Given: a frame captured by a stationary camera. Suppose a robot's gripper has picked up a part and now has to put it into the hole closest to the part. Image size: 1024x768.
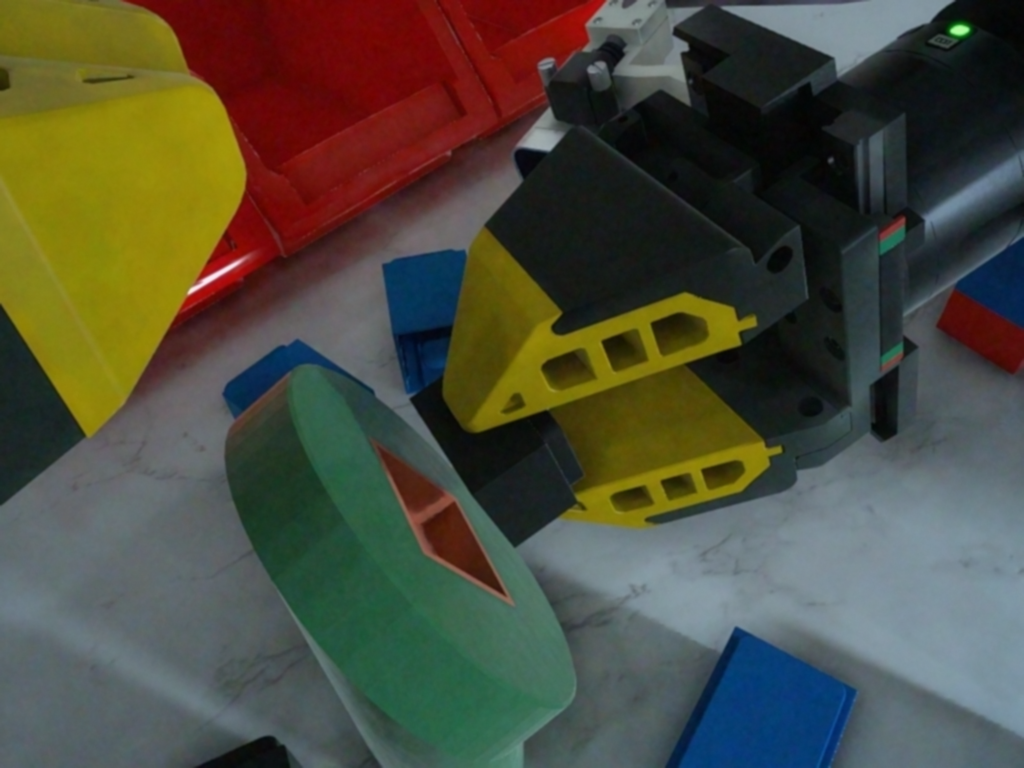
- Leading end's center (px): (462, 475)
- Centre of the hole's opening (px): (442, 521)
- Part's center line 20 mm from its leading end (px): (531, 426)
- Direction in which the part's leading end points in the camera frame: [-0.82, 0.57, -0.07]
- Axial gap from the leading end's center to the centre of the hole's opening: 10.8 mm
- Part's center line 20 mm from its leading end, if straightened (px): (527, 420)
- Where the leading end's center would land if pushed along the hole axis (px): (428, 504)

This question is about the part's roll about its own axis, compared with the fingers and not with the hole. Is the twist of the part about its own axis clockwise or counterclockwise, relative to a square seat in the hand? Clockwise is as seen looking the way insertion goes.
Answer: Counterclockwise

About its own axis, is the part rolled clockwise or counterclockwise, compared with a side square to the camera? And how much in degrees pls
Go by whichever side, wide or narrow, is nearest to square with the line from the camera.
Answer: Clockwise, 32.7°

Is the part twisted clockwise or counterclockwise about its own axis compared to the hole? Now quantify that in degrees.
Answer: Counterclockwise, 7.9°

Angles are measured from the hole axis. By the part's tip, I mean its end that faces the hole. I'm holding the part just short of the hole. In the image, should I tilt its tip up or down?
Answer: Down

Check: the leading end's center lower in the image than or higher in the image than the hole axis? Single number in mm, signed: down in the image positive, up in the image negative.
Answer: -5.3

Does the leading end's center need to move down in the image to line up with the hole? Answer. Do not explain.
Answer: Yes

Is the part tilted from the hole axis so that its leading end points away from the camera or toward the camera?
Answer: Toward

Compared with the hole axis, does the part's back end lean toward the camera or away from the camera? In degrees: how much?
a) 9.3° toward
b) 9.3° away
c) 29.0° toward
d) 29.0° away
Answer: b
